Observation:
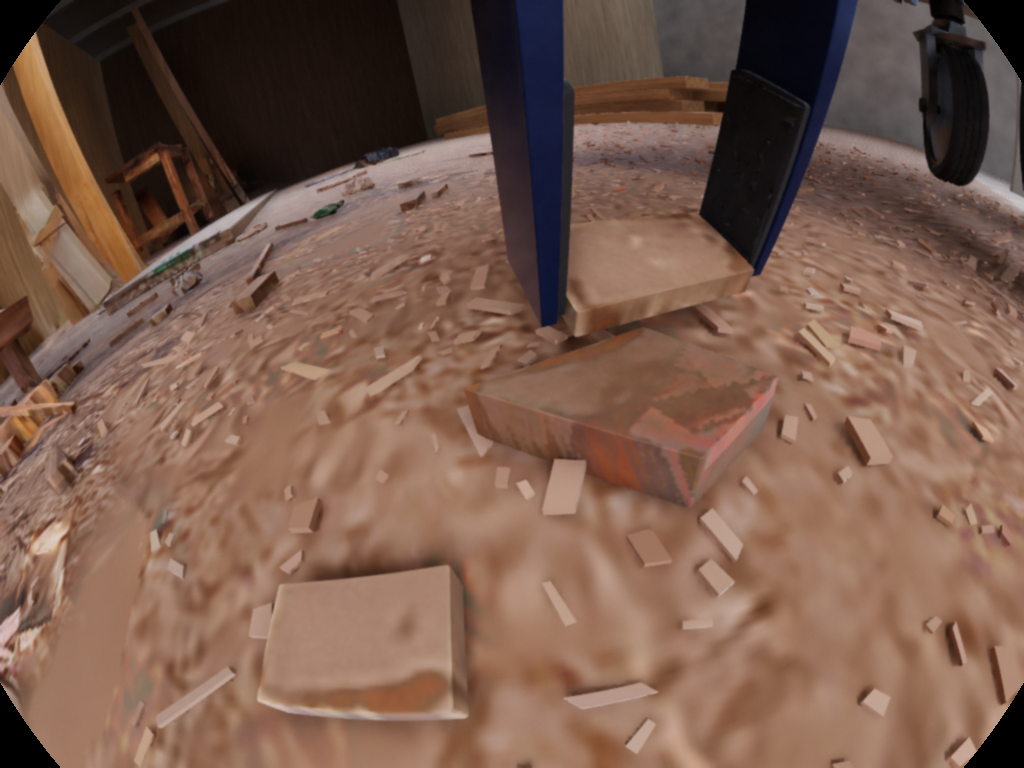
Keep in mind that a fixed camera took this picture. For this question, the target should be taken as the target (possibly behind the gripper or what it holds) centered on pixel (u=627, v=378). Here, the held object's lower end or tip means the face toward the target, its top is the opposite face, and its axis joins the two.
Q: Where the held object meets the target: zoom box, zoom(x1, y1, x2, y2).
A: zoom(290, 80, 910, 700)
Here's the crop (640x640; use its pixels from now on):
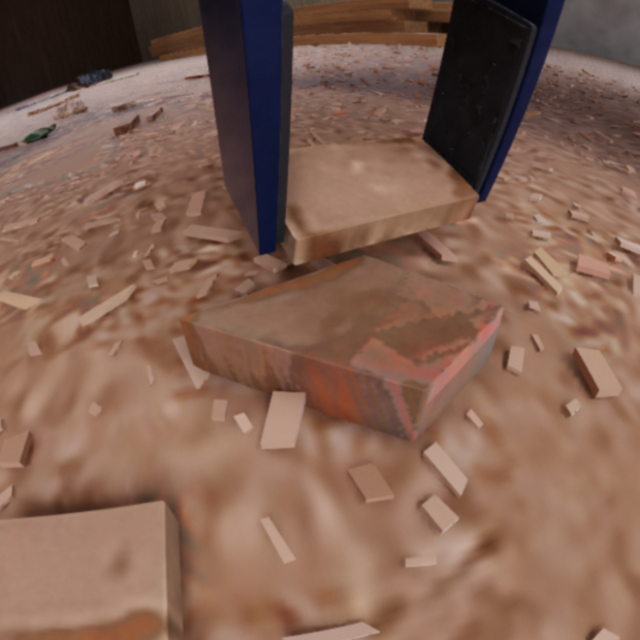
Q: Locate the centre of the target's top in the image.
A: x=347, y=308
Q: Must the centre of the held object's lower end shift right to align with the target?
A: no
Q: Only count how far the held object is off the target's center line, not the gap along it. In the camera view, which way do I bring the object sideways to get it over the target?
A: To the left
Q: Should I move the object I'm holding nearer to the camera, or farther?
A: I should move it nearer.
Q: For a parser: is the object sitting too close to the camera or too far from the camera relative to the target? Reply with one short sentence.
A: It is too far from the camera.
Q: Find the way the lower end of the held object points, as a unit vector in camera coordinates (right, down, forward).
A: [0.06, 0.58, 0.81]
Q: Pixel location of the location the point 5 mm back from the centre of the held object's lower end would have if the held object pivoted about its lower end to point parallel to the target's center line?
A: x=359, y=178
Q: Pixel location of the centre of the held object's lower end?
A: x=360, y=196
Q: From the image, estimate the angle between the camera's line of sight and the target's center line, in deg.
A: 52 degrees
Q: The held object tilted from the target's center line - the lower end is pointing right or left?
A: left
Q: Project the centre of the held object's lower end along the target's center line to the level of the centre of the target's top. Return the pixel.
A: x=360, y=216
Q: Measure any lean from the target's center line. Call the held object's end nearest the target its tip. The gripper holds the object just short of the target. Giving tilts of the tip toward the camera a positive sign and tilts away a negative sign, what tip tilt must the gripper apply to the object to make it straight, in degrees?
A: +15°
